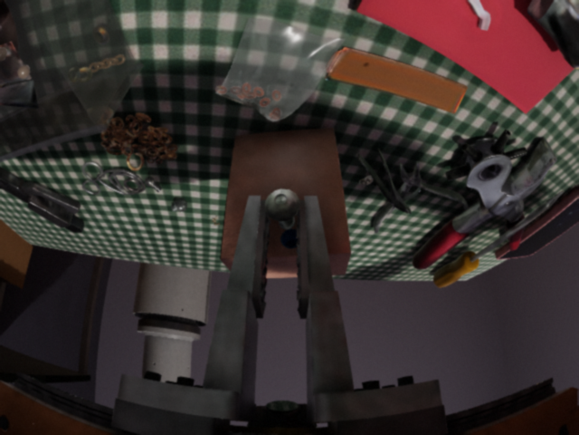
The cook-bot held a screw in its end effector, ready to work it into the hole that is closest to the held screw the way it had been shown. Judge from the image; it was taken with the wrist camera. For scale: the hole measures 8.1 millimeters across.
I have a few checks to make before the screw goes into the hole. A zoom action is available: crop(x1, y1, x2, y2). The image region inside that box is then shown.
crop(240, 160, 340, 260)
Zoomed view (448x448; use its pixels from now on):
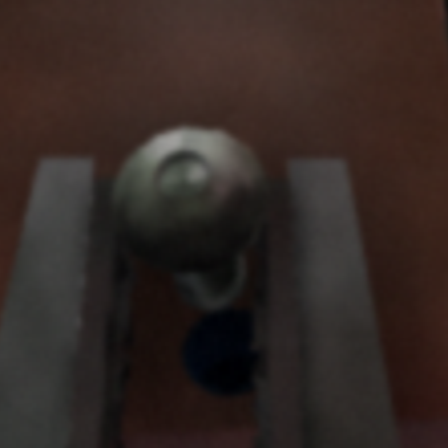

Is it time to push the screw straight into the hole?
Yes. It's lined up and straight, so slide it straight in.

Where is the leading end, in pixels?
[211, 278]

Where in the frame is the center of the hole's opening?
[230, 351]

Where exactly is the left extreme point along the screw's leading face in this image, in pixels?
[176, 286]

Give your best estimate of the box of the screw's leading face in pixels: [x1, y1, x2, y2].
[176, 246, 247, 311]

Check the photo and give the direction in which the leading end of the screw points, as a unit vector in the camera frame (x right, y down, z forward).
[0.13, 0.49, 0.86]

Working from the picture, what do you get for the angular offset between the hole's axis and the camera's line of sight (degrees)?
25°

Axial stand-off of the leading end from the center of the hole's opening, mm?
15 mm

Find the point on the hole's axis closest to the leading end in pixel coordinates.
[214, 276]

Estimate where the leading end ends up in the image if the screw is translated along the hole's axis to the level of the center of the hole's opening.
[228, 352]

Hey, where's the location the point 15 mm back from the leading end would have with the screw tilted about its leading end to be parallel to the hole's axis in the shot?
[191, 182]
